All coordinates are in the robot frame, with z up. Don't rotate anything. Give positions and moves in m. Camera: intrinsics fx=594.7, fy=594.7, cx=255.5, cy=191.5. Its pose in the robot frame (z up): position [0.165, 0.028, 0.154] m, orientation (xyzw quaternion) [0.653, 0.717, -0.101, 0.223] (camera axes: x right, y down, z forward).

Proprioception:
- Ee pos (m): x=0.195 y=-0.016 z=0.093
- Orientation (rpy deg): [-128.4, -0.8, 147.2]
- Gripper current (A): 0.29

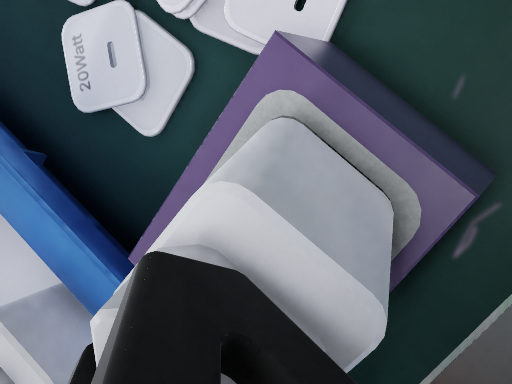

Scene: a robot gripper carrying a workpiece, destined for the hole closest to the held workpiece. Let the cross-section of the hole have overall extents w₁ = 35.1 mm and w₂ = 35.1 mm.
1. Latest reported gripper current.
0.29 A

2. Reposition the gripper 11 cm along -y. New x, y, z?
x=0.195 y=-0.126 z=0.093

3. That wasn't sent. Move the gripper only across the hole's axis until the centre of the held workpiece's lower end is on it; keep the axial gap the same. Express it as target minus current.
x=0.002 y=-0.002 z=0.000
